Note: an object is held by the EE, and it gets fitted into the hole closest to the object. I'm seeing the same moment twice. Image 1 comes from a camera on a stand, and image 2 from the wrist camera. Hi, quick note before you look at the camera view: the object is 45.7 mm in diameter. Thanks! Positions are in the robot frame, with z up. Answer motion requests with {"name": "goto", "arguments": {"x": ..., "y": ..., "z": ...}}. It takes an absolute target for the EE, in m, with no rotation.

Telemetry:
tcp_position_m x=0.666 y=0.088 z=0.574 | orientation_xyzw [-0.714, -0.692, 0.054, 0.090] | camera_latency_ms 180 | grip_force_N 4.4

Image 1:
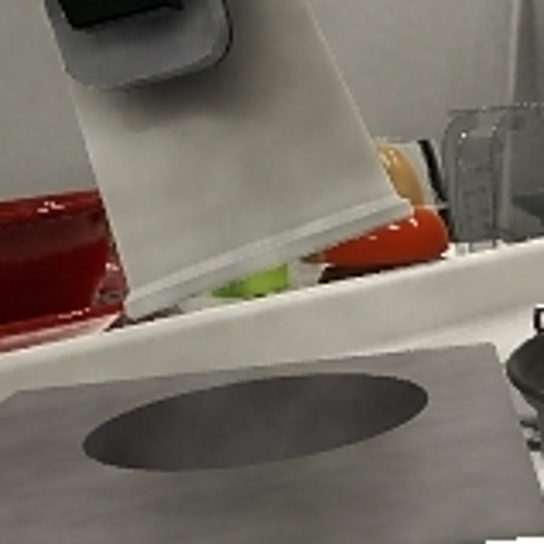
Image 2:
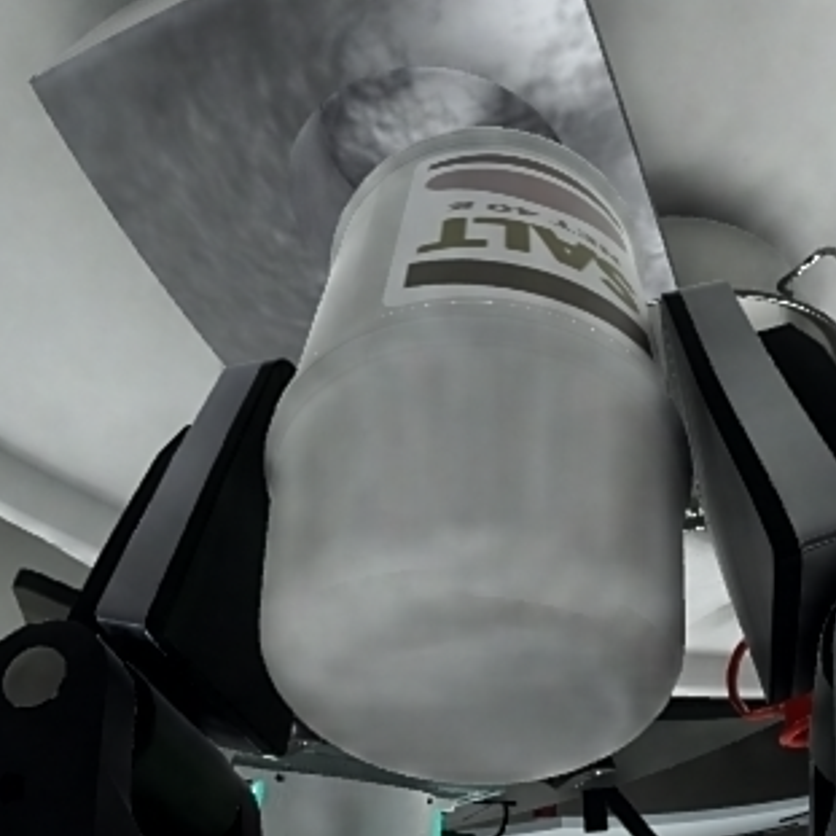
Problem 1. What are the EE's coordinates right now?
x=0.666 y=0.088 z=0.574
